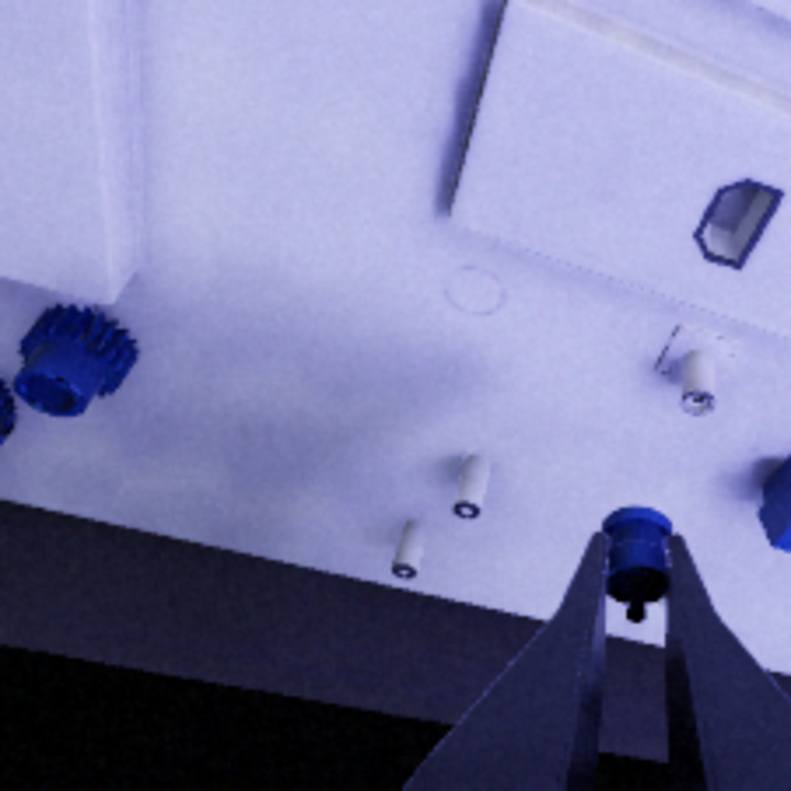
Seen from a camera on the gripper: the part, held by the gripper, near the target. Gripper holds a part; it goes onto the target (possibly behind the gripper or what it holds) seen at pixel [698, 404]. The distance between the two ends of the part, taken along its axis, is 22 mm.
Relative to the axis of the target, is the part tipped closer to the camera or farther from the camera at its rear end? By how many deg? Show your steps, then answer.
Leading end at x=637, y=526
20 mm back along its center line: x=634, y=609
If it were straight, that would be at x=632, y=611
The difference has a component of 1.8 px closer to the camera
At about 2.77 px/mm, that's 1.8 / 2.77 = 0.6 mm
Its rear end leans asin(0.6 / 20) = 2° that way, so its leading end points farther from the camera
Final answer: 2° closer
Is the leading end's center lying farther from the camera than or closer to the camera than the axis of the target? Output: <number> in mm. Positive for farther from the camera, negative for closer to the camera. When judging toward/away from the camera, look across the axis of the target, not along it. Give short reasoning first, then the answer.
Leading end at x=637, y=526, target at x=698, y=404
Gap along the axis ≈ 40.2 mm
Pushed straight on, it lands at x=645, y=389
Its miss has a component of 13.7 px closer to the camera
Scale that way ≈ 2.96 px/mm
Offset = 13.7 / 2.96 = 4.6 mm
Final answer: -4.6
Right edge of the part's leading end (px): x=672, y=527
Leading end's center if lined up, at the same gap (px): x=697, y=541
